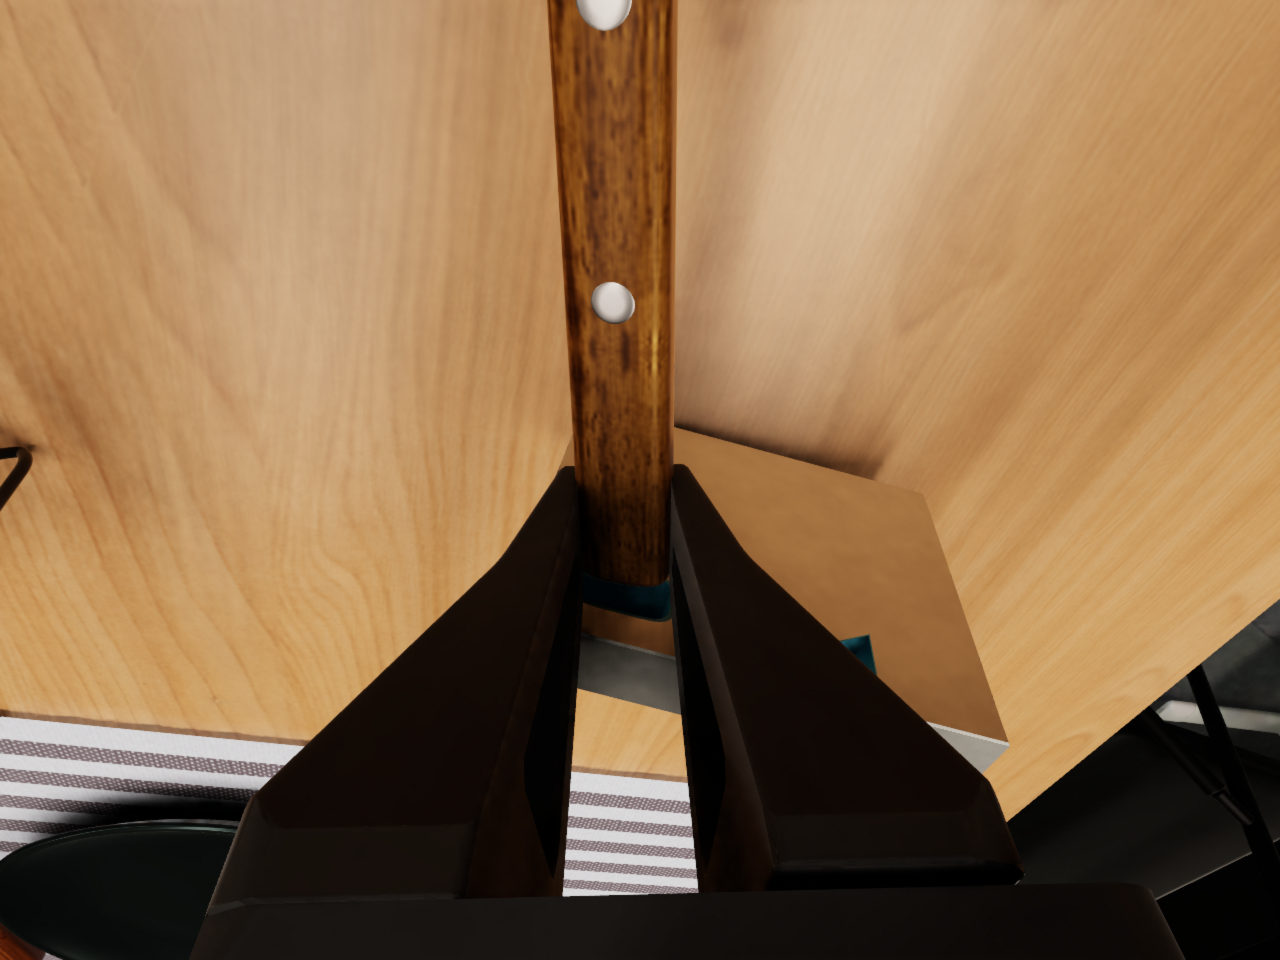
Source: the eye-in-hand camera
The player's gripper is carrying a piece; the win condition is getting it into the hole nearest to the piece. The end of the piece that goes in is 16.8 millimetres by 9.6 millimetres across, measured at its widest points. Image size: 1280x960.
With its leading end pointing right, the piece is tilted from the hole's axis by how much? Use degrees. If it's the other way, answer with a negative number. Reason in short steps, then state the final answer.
Leading end at (627, 573)
50 mm back along its center line: (620, 334)
If it were straight, that would be at (698, 340)
The difference has a component of 75.4 px left
At about 6.8 px/mm, that's 75.4 / 6.8 = 11.1 mm
Its back end leans asin(11.1 / 50) = 13° that way, so its leading end points right
=> +13
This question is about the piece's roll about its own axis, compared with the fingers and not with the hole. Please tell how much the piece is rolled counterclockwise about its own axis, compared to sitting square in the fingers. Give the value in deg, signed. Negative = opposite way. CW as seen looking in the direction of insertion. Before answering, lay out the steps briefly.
Across its leading end, its midline runs from (591, 568) to (663, 578)
Square in the fingers, that would run from (590, 574) to (664, 572)
So it's rolled about 12° clockwise
=> -12
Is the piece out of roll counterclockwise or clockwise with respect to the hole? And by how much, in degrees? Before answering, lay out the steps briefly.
Across its leading end, its midline runs from (591, 568) to (663, 578)
Matched to the hole, that would run from (590, 570) to (664, 577)
So it's rolled about 3° clockwise
=> Clockwise, 3°
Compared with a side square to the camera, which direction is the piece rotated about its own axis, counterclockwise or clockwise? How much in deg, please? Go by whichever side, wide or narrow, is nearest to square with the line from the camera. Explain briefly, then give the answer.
Across its leading end, its midline runs from (591, 568) to (663, 578)
Square to the camera, that would run from (590, 574) to (664, 572)
So it's rolled about 13° clockwise
=> Clockwise, 13°
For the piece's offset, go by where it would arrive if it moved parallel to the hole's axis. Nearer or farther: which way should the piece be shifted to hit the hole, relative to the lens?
Nearer
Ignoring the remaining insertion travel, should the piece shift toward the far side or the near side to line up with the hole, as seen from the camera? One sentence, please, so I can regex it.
It should shift toward the near side.
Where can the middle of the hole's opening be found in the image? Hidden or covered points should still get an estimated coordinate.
(624, 590)
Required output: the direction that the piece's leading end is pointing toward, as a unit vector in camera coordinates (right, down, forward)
[0.01, 0.78, 0.62]
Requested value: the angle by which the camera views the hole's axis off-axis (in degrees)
44°
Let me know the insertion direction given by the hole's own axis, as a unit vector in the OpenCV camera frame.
[-0.22, 0.77, 0.60]
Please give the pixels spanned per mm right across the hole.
5.2
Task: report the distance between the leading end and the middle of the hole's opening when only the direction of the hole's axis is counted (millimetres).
2.7 mm
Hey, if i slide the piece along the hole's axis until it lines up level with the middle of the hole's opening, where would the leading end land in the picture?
(624, 583)
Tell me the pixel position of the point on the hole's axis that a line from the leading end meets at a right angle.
(627, 580)
